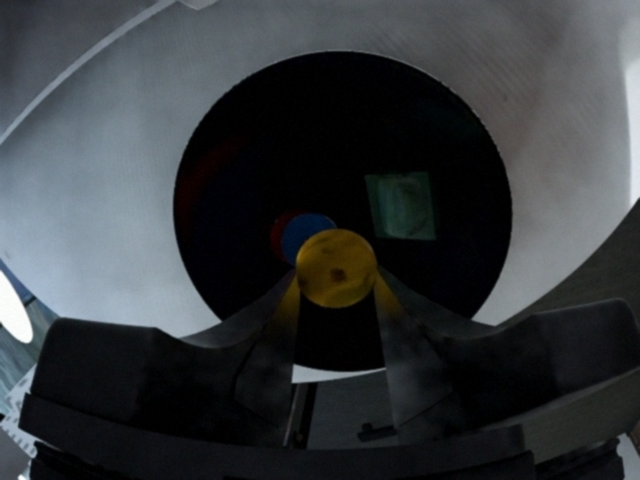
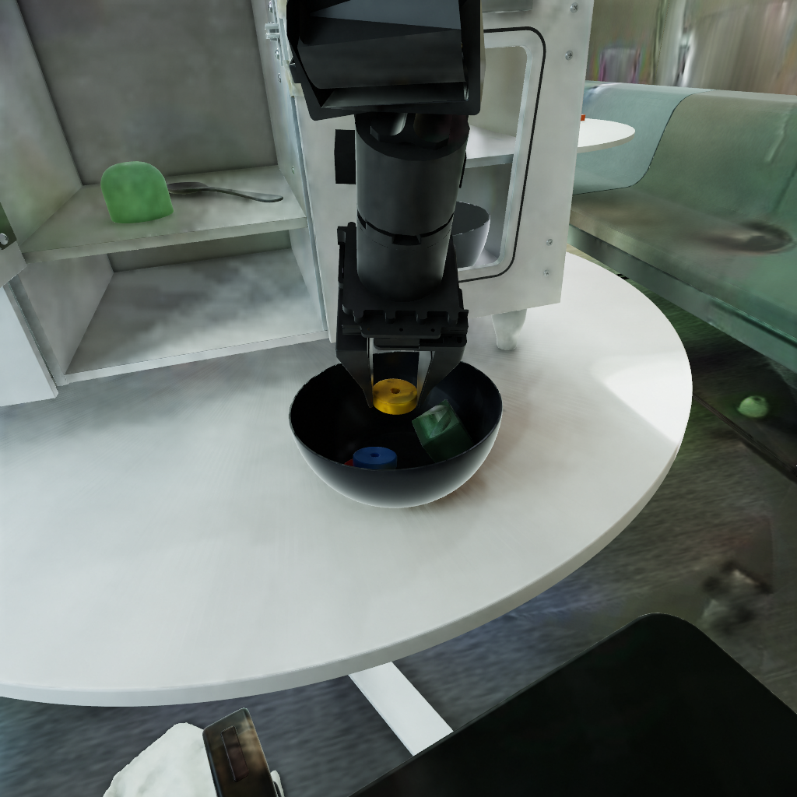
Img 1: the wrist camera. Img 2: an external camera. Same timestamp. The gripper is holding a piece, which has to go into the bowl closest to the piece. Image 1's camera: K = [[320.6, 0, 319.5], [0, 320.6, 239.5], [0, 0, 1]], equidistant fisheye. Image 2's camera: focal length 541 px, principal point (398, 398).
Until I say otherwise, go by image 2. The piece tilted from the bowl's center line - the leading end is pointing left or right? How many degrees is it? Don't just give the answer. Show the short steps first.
Leading end at (394, 401)
10 mm back along its center line: (395, 391)
If it were straight, that would be at (393, 390)
The difference has a component of 1.6 px right
At about 1.28 px/mm, that's 1.6 / 1.28 = 1.2 mm
Its back end leans asin(1.2 / 10) = 7° that way, so its leading end points left
Answer: left, 7 deg
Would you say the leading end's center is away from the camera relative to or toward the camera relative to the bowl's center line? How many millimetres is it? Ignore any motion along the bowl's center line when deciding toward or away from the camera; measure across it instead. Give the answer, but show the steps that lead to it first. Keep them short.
Image 2: leading end at (394, 401), bowl at (395, 401)
Image 1: leading end at (335, 263), bowl at (337, 242)
Let g be the gap along the axis, d the offset away from image 2's camera, and s the offset to the right in image 2
s ≈ -0.6 mm
In image 2 it looks -0.1 mm out along the axis: 0.84 g + 0.55 d = -0.1
In image 1 it looks 9.7 mm out along the axis: 0.41 g - 0.9 d - 0.16 s = 9.7
Solving: g = 5.3 mm, d = -8.3 mm
Answer: toward, 8.3 mm
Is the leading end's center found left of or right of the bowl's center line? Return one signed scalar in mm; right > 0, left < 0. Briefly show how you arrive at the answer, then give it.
Leading end at (394, 401), bowl at (395, 401)
Gap along the axis ≈ 5.3 mm
Pushed straight in, it lands at (394, 407)
Its miss has a component of 0.7 px left
Scale that way ≈ 1.24 px/mm
Offset = 0.7 / 1.24 = 0.6 mm
Answer: -0.6
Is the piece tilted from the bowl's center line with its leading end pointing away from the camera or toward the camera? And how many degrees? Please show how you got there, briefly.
If it were straight, the piece would be seen about 57° from end-on
It's seen about 54° from end-on
Its back end leans 57 - 54 = 3° toward the camera, so its leading end points away from the camera
Answer: away, 3 deg
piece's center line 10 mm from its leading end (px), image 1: (337, 275)
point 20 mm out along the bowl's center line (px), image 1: (334, 262)
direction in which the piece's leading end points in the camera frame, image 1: [-0.01, -0.44, 0.90]
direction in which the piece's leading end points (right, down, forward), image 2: [-0.07, 0.81, 0.58]
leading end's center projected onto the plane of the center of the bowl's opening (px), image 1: (336, 258)
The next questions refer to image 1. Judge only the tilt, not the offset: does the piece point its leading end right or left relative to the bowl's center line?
left
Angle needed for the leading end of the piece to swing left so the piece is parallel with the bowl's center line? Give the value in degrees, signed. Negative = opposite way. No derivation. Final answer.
-7
